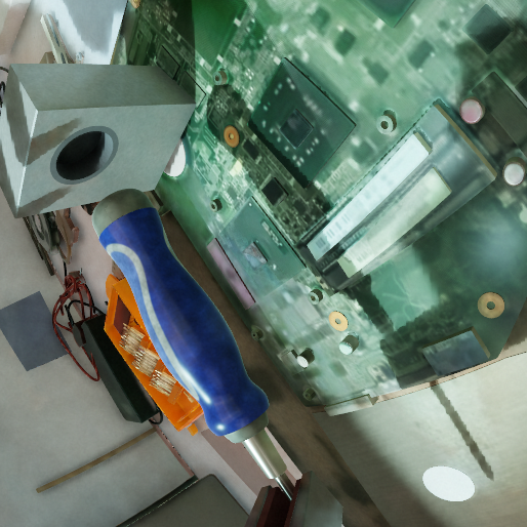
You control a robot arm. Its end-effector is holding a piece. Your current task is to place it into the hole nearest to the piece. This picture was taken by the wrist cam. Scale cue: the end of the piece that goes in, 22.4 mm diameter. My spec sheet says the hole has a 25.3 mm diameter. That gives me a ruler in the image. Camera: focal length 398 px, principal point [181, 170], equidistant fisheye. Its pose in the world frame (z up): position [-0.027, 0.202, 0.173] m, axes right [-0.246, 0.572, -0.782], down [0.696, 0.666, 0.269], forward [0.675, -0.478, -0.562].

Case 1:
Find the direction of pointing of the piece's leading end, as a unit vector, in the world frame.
[-0.15, -0.99, -0.04]
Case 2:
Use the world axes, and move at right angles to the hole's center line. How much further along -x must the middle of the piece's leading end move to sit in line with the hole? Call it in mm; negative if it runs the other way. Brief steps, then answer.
Move right ≈ 0.1 mm, along [-0.47, 0.00, -0.88]
Move farther from the camera ≈ -0.1 mm, along [0.88, 0.00, -0.47]
x: 0.1 × -0.47 + -0.1 × 0.88 = -0.1 mm
=> 0.1
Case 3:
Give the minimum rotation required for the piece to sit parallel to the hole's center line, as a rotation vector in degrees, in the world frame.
[-2, 0, 9]
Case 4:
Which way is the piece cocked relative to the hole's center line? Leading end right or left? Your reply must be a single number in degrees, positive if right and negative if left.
6
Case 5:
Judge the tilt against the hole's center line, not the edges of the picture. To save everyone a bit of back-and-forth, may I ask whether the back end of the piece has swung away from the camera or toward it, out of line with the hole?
Away
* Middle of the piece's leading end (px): [113, 198]
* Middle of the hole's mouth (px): [85, 156]
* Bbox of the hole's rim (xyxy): [56, 131, 112, 179]
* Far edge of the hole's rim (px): [95, 172]
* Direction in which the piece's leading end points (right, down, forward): [-0.50, -0.78, 0.39]
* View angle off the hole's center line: 51°
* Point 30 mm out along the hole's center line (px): [122, 211]
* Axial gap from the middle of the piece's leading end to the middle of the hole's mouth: 23.4 mm
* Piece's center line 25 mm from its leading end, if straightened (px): [150, 251]
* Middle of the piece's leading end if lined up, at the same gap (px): [113, 198]
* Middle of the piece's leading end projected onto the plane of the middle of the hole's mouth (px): [85, 156]
